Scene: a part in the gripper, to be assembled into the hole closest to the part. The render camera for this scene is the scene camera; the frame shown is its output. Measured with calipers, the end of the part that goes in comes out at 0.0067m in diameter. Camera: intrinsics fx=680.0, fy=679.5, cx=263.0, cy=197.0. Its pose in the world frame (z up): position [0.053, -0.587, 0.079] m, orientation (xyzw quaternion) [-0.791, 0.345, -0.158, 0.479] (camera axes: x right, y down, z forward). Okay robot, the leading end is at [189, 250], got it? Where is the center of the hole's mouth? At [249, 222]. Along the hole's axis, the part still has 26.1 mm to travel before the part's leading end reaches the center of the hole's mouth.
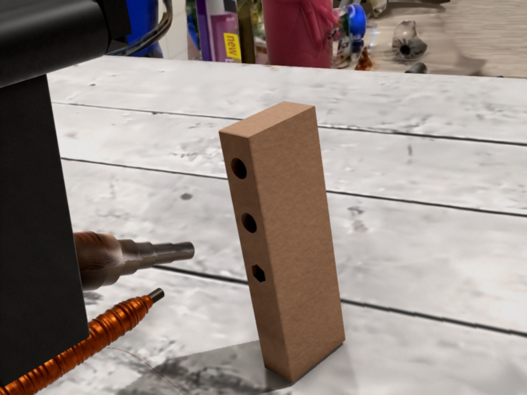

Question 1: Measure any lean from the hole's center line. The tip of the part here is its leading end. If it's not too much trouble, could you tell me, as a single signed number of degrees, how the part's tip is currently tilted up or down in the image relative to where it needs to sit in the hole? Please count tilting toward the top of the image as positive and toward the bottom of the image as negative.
-17°

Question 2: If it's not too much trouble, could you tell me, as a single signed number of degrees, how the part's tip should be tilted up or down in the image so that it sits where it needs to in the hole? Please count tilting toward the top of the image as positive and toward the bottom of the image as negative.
+17°

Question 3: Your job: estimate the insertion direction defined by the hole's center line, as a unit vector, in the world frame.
[1.00, 0.00, 0.00]

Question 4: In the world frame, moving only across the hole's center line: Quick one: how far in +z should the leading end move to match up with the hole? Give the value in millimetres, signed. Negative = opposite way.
-3

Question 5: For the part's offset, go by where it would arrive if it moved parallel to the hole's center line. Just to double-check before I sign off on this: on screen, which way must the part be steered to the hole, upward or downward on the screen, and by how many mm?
Downward, 2 mm

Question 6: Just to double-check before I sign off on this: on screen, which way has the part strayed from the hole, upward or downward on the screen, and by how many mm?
Upward, 2 mm

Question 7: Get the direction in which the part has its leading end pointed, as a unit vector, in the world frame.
[0.91, 0.05, -0.41]

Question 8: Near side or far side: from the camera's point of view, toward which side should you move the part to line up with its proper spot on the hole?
Far side

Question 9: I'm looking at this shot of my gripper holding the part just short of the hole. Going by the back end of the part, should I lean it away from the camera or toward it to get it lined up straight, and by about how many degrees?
Away from the camera, 18°

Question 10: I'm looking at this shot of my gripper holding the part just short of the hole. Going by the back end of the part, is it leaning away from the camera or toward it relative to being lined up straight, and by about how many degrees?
Toward the camera, 18°
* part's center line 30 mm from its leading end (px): [113, 258]
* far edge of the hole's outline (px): [243, 225]
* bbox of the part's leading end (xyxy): [183, 241, 196, 259]
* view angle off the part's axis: 47°
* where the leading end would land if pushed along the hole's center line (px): [248, 216]
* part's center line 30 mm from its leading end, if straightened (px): [111, 295]
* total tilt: 24°
